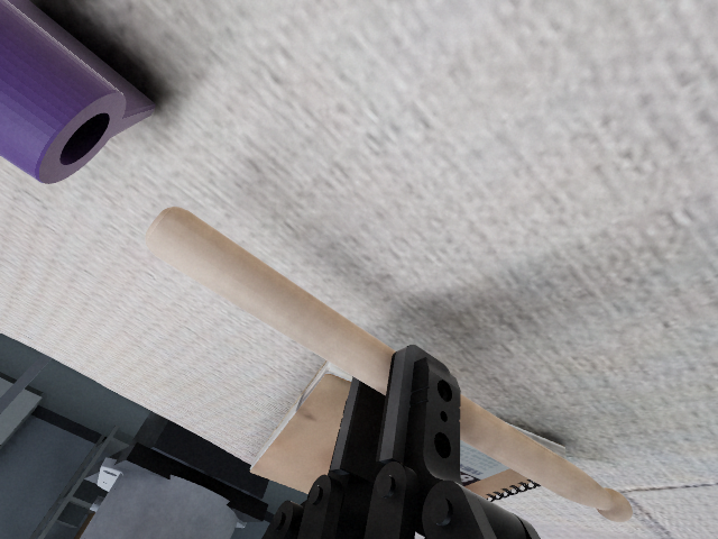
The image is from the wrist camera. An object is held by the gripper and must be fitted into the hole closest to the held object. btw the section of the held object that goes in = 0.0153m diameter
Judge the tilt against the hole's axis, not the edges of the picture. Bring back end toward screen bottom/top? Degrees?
Toward screen bottom, 3.3°
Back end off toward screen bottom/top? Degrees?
Toward screen top, 3.3°
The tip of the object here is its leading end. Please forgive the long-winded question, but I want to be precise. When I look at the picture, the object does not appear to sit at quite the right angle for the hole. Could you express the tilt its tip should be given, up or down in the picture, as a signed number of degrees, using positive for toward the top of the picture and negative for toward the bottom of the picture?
+3.3°
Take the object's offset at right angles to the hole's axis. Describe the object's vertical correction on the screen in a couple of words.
Move it up
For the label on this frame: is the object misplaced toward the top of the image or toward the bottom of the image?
Bottom
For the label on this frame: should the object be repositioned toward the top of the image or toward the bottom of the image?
Top
